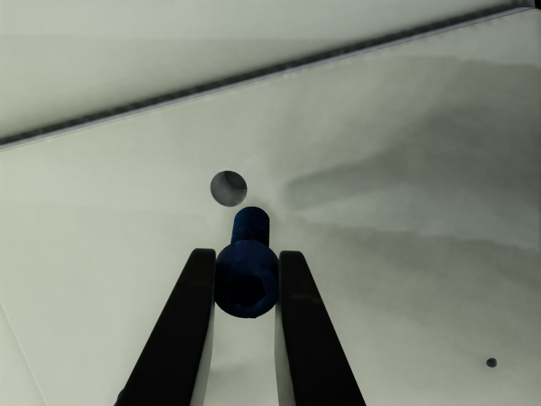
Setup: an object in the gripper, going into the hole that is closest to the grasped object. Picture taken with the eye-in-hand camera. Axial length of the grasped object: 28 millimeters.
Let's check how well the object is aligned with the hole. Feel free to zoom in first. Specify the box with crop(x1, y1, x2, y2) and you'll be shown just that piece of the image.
crop(200, 140, 360, 300)
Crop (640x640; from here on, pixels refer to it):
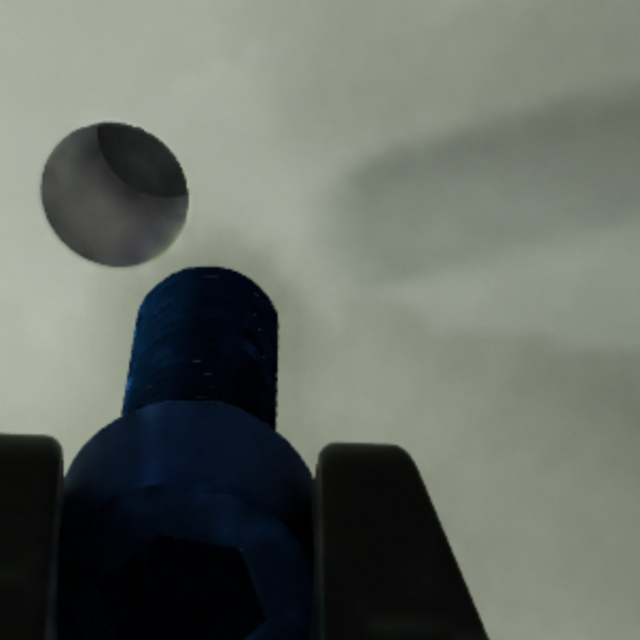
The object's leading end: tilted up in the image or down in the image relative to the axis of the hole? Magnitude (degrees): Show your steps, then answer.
Leading end at (207, 327)
20 mm back along its center line: (190, 508)
If it were straight, that would be at (128, 472)
The difference has a component of 34.5 px down in the image
At about 18.79 px/mm, that's 34.5 / 18.79 = 1.8 mm
Its back end leans asin(1.8 / 20) = 5° that way, so its leading end points up in the image
So: 5° up
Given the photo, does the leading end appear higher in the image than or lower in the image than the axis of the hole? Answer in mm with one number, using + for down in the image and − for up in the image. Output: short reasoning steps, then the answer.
Leading end at (207, 327), hole at (114, 195)
Gap along the axis ≈ 9.6 mm
Pushed straight in, it lands at (237, 271)
Its miss has a component of 69.2 px down in the image
Scale that way ≈ 15.65 px/mm
Offset = 69.2 / 15.65 = 4.4 mm
So: 4.4
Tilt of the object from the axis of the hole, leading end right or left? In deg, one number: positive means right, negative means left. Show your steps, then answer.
Leading end at (207, 327)
20 mm back along its center line: (190, 508)
If it were straight, that would be at (128, 472)
The difference has a component of 60.6 px right
At about 20.22 px/mm, that's 60.6 / 20.22 = 3.0 mm
Its back end leans asin(3.0 / 20) = 9° that way, so its leading end points left
So: -9
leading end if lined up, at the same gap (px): (75, 246)
